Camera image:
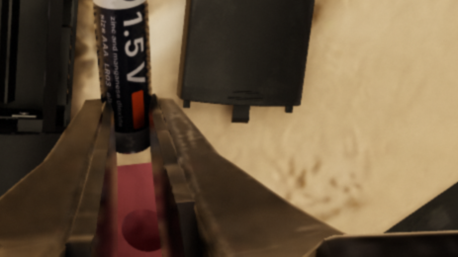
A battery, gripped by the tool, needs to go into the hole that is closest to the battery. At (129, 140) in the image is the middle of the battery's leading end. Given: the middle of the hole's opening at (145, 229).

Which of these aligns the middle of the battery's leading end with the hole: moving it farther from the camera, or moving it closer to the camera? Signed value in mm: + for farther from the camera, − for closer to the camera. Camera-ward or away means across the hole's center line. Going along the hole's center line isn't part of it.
-3.6
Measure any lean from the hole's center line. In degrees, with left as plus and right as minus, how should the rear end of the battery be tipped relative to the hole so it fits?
-14°
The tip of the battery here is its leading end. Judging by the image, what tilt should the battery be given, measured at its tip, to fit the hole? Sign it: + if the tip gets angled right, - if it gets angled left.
-14°
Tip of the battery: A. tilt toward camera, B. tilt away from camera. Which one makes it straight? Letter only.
B
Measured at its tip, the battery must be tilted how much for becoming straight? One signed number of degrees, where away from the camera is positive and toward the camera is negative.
+11°
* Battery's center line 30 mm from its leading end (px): (120, 10)
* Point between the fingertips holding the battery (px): (126, 93)
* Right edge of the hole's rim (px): (169, 236)
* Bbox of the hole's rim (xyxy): [121, 209, 169, 251]
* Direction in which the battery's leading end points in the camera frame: [0.06, 0.87, 0.48]
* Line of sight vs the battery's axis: 53°
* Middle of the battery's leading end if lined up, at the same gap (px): (165, 164)
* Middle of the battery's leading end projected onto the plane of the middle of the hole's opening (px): (113, 206)
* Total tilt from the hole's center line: 18°
